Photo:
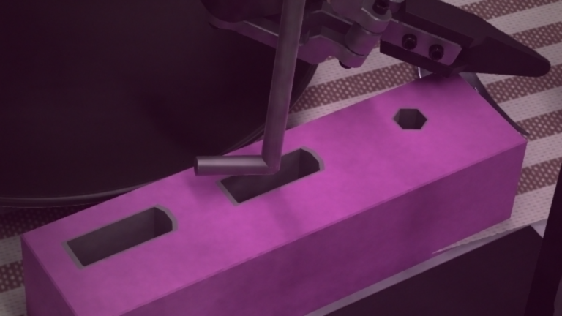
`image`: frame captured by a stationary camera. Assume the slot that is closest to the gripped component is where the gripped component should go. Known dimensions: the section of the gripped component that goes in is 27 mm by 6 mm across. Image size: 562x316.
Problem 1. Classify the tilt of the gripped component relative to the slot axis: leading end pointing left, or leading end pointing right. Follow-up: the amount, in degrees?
Left, 3.7°

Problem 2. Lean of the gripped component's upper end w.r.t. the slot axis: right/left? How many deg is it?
Right, 3.7°

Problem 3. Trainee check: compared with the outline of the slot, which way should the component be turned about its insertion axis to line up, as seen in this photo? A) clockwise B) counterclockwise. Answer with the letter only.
B

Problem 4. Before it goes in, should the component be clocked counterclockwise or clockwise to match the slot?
counterclockwise

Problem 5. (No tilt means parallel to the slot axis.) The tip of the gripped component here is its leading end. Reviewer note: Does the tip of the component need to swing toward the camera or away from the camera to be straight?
The tip needs to swing 9.1° away from the camera.

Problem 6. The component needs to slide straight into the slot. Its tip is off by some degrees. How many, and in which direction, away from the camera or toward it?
9.1 degrees, toward the camera.

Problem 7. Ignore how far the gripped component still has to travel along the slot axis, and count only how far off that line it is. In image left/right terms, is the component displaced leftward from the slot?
Yes

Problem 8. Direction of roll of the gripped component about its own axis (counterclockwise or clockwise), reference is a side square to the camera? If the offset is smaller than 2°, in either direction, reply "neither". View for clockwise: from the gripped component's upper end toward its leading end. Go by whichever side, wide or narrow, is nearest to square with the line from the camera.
Counterclockwise

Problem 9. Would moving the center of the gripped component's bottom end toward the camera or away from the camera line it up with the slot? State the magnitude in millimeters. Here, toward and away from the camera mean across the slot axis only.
Away, 6.1 mm

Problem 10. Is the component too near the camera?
Yes

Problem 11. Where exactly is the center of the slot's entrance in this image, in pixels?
(272, 174)

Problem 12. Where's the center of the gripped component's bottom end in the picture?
(236, 172)

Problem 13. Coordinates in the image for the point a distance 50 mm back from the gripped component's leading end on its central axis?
(254, 38)

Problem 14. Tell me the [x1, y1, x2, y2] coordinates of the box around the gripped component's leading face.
[193, 166, 278, 179]

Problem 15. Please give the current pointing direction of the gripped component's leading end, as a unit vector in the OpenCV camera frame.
[-0.13, 0.81, 0.58]

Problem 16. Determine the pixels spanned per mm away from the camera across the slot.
2.2

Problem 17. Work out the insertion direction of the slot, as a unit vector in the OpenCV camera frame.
[-0.06, 0.71, 0.70]

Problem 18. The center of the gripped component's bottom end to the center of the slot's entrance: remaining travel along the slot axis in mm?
5.9 mm

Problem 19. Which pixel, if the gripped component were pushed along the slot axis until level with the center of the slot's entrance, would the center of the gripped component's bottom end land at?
(235, 185)
